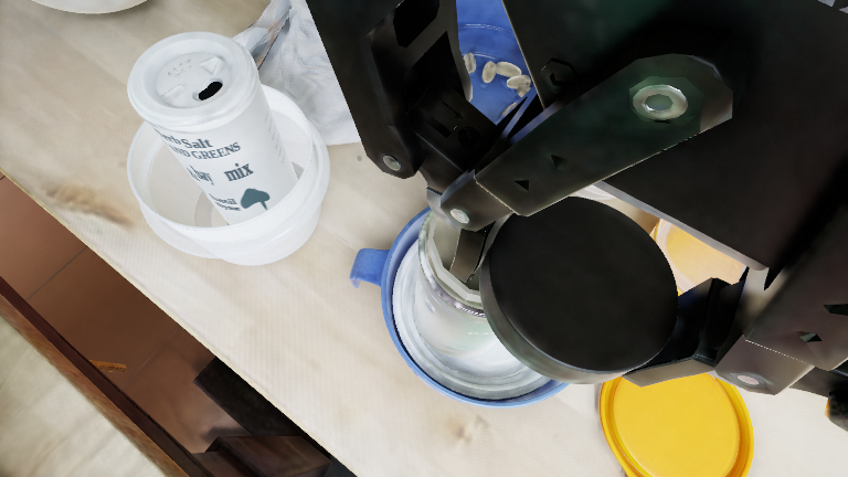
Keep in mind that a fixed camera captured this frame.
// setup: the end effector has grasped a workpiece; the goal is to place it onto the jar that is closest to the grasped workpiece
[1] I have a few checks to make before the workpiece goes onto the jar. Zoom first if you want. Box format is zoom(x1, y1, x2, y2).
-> zoom(370, 17, 830, 477)
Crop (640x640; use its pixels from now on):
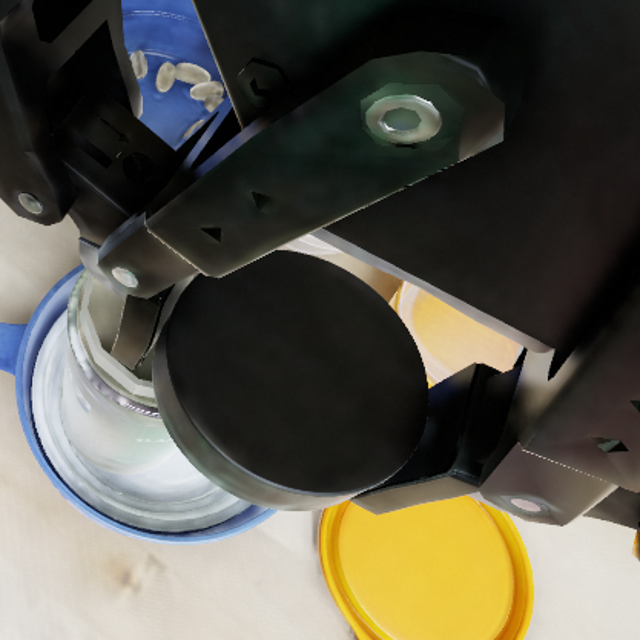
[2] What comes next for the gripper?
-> Tilt the workpiece's rear end 3° left and 5° toward the bottom of the picture, pivoting on its lower end. Shift the workpiece 16.2 mm left and 23.0 mm toward the top of the picture. Then push it straight on.
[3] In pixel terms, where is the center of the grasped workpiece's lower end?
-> (273,384)
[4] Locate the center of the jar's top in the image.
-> (175,303)
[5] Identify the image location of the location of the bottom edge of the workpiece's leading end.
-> (295,512)
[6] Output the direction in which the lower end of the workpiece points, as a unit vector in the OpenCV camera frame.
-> [-0.09, 0.47, 0.88]
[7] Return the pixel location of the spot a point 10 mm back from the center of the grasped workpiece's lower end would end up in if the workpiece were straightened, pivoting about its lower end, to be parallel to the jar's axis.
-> (291,368)
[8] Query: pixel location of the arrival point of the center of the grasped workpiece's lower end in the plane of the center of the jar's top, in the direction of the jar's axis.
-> (254,400)
